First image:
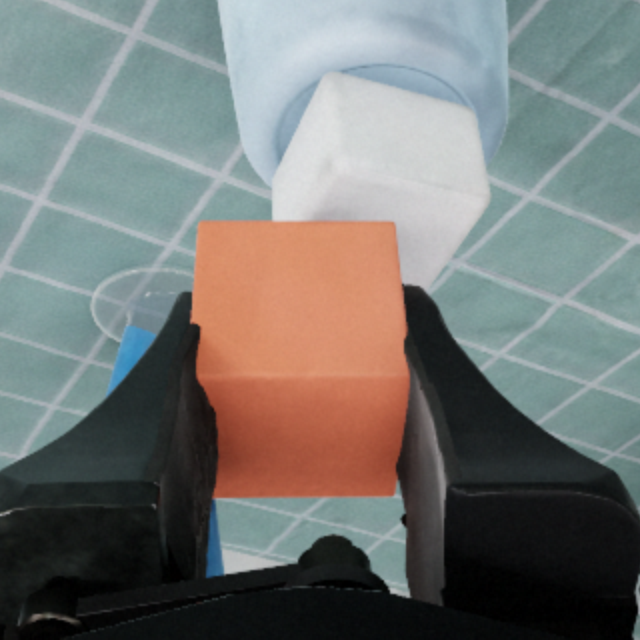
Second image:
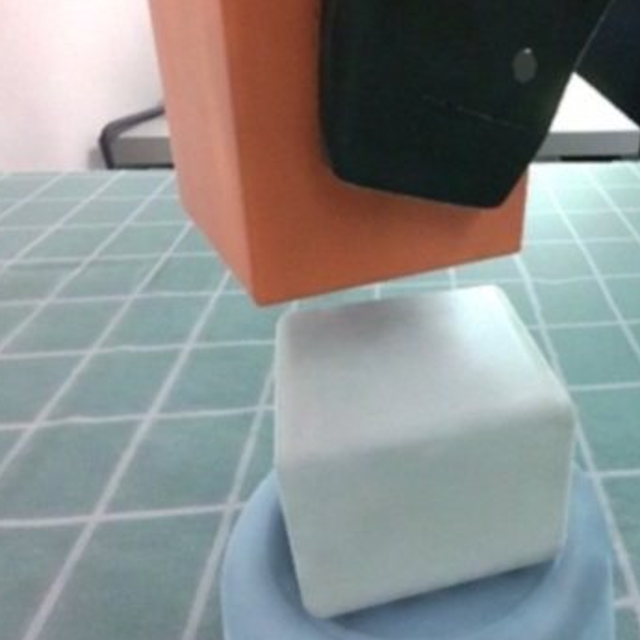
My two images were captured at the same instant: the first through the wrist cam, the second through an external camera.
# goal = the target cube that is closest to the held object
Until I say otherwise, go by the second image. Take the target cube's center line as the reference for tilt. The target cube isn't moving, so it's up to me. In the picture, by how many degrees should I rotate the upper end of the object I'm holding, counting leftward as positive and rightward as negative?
4°

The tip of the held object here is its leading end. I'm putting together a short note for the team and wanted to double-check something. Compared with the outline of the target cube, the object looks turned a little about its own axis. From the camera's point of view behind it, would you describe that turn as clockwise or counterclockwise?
Counterclockwise

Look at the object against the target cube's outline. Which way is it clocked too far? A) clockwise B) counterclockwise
B

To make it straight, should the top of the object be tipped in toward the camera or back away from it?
It should be tipped 2 degrees in toward the camera.

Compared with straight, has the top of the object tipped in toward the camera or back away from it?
It has tipped 2 degrees back away from the camera.

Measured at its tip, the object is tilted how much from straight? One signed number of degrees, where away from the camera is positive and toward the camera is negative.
-2°

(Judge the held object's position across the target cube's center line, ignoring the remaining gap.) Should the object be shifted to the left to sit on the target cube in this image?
No

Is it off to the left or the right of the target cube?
left

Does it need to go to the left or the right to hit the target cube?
right

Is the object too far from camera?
Yes
